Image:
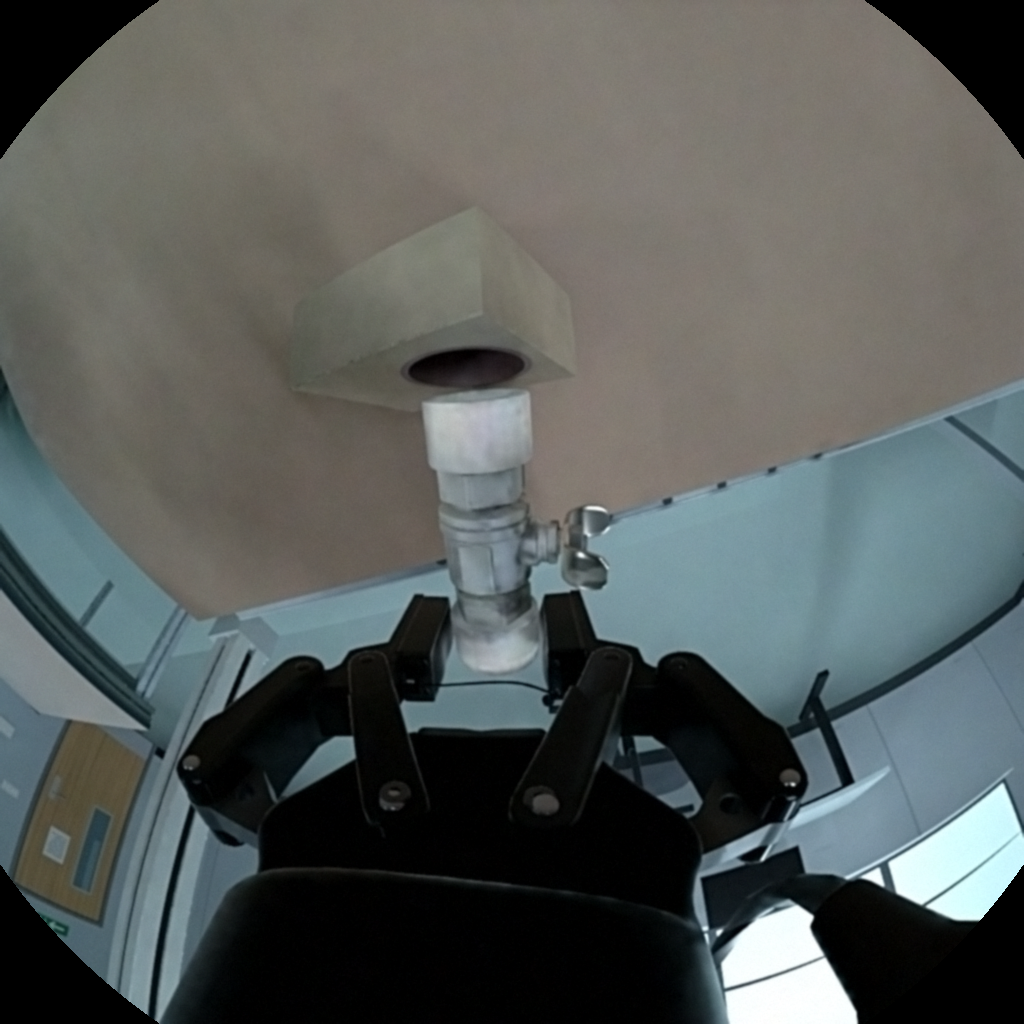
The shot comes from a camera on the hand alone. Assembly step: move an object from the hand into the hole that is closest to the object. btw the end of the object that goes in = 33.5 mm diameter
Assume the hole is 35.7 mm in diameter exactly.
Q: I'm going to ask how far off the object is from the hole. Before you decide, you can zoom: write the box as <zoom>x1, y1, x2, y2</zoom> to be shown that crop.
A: <zoom>170, 250, 780, 860</zoom>
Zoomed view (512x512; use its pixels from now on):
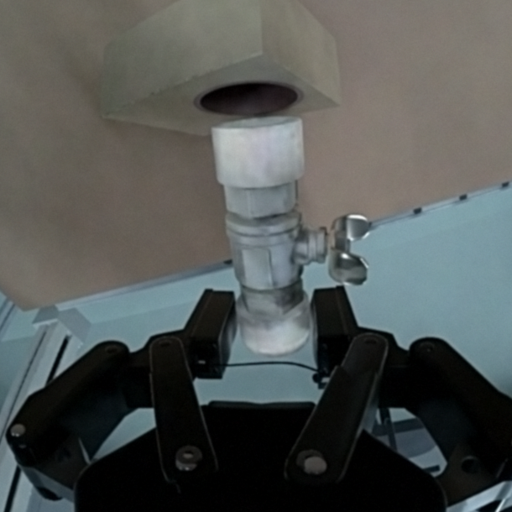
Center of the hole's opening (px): [248, 100]
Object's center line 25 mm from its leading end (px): [261, 185]
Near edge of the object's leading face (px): [257, 127]
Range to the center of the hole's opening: 13.4 cm
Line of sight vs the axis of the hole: 72°
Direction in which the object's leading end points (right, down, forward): [-0.06, -0.92, -0.39]
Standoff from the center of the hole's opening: 7.2 mm
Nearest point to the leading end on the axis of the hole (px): [249, 119]
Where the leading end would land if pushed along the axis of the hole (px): [255, 103]

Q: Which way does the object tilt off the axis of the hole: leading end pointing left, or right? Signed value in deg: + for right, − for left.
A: -1

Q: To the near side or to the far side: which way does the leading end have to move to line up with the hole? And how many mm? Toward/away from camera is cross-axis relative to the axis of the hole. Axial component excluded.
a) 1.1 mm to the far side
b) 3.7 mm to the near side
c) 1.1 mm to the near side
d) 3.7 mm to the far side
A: b

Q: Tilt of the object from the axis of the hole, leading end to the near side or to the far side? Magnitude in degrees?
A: 22° to the near side

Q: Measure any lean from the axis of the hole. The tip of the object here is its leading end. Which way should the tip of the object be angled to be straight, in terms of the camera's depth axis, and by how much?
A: Away from the camera, 22°
